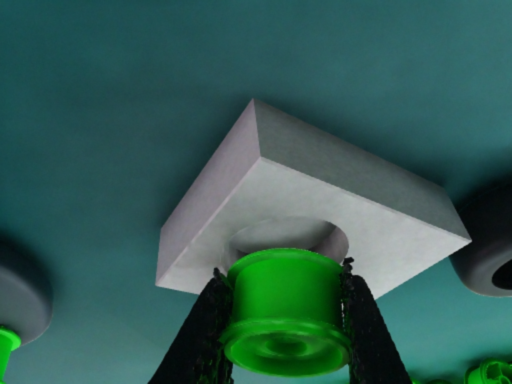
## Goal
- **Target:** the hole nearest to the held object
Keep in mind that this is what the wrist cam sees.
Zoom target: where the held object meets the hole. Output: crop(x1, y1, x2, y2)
crop(170, 134, 420, 384)
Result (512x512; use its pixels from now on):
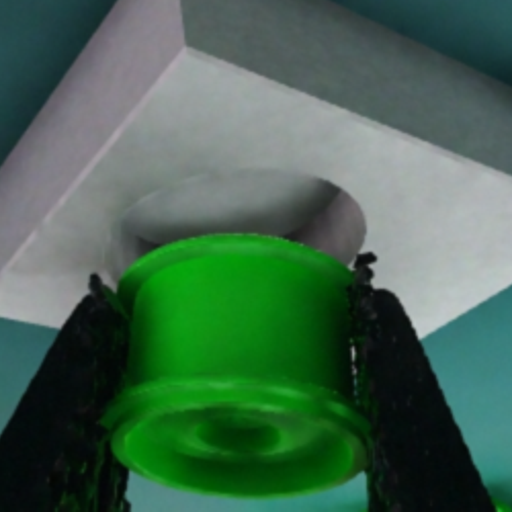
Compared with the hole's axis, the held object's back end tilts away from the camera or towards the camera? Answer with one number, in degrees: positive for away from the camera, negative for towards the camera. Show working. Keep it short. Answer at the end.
If it were straight, the held object would be seen about 62° from end-on
It's seen about 60° from end-on
Its back end leans 62 - 60 = 2° towards the camera, so its leading end points away from the camera
Final answer: -2
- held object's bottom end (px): (240, 296)
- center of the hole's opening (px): (234, 249)
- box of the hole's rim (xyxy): [102, 168, 366, 313]
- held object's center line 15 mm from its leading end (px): (238, 401)
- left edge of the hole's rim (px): (104, 267)
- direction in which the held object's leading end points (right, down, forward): [0.07, -0.73, 0.68]
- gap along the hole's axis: 7.8 mm
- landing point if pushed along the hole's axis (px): (233, 248)
